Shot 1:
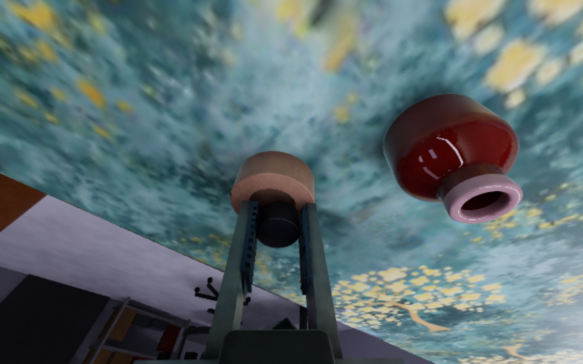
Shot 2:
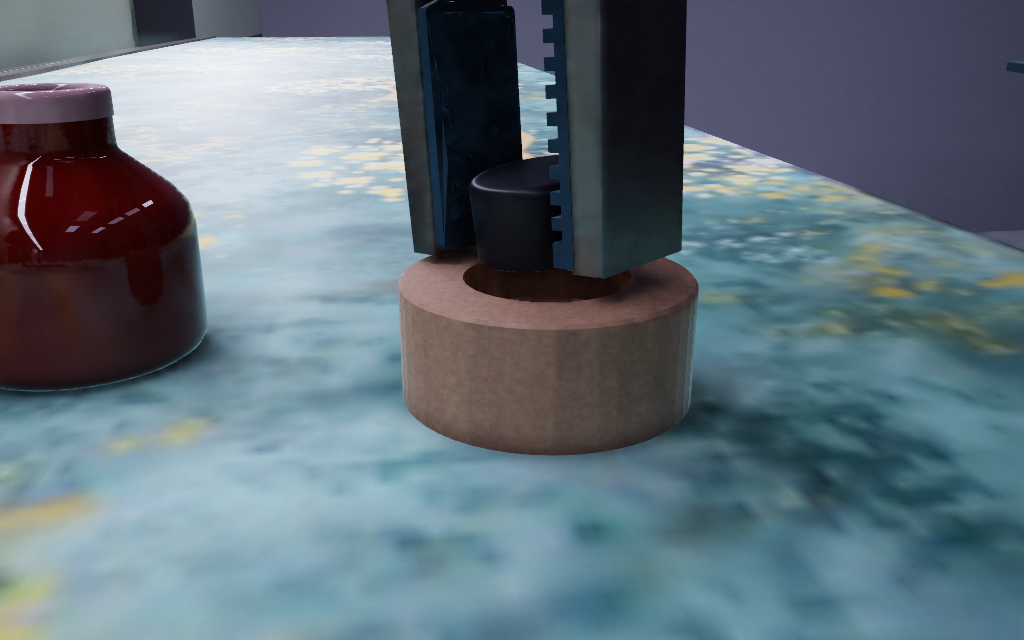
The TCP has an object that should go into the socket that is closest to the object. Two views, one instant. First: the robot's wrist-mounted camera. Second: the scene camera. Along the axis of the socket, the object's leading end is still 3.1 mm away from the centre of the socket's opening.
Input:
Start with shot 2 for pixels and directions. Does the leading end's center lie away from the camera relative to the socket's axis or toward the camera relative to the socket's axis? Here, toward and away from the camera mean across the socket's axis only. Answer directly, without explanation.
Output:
away
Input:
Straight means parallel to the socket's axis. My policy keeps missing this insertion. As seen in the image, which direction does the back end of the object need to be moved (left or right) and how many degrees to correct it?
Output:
Right, 9 degrees
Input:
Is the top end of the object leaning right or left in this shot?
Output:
Left.
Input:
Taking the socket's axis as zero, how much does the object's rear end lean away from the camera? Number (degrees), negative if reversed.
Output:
-3
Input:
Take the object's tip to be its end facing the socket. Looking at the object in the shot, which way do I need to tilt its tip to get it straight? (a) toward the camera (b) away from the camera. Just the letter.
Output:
a
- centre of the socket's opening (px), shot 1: (272, 205)
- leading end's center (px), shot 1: (278, 217)
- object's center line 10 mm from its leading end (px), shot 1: (278, 229)
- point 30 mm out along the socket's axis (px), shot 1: (264, 251)
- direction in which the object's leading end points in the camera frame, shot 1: [-0.03, -0.57, 0.82]
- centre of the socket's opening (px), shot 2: (547, 275)
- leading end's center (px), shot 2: (550, 247)
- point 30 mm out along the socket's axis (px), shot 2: (549, 96)
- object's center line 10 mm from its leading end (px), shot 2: (542, 192)
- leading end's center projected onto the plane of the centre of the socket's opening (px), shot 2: (550, 264)
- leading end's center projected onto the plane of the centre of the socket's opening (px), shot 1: (279, 213)
